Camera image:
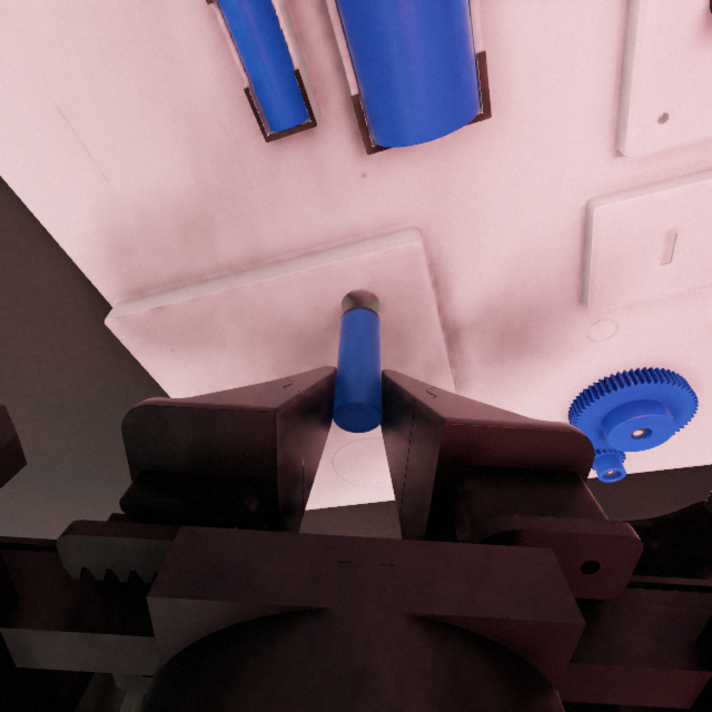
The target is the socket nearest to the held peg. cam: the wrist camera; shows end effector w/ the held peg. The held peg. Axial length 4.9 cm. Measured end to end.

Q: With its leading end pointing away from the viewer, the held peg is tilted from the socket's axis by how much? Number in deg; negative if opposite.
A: 0.5
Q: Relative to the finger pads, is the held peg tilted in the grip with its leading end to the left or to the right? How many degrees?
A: Left, 1.2 degrees
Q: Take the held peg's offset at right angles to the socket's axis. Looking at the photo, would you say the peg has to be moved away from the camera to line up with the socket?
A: Yes
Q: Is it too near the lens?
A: Yes
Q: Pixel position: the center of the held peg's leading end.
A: [360, 321]
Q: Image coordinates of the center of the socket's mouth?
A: [360, 306]
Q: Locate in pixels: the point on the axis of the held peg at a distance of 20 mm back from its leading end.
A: [359, 355]
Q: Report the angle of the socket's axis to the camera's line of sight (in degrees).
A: 37.5 degrees
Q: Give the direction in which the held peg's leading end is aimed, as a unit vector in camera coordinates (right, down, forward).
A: [0.02, -0.69, 0.73]
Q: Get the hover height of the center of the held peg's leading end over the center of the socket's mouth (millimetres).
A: 16.4 mm
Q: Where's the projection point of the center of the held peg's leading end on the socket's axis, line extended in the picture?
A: [359, 330]
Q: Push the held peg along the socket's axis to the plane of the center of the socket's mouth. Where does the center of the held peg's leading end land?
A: [361, 297]
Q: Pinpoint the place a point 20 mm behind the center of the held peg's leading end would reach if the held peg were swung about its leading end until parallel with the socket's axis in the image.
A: [358, 356]
